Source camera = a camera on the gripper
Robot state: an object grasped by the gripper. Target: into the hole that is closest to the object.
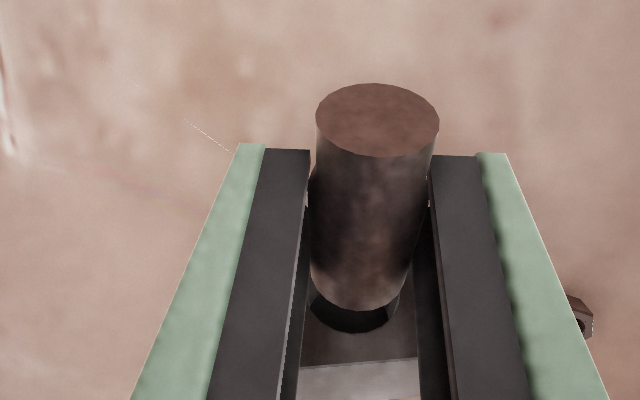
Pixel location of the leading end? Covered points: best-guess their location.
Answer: [357, 266]

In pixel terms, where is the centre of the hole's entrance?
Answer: [352, 286]

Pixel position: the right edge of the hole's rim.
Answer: [400, 294]

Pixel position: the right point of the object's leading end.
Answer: [405, 273]

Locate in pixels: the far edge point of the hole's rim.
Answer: [357, 247]

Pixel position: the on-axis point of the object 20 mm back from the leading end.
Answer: [365, 203]

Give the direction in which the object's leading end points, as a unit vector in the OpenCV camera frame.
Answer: [0.00, 0.67, 0.74]

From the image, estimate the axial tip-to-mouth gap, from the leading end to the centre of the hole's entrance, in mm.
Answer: 14.6

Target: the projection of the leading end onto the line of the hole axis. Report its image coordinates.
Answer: [356, 253]

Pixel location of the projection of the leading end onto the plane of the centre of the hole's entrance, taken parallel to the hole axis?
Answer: [353, 299]

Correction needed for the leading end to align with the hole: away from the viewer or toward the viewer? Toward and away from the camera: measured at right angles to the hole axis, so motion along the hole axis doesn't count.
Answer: Away

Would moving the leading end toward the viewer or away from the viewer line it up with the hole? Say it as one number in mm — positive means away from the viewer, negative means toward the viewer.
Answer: 3.2

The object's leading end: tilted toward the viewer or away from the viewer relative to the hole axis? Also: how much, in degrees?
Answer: 1° toward

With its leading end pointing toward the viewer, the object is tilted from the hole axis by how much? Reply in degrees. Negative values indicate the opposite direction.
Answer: 1
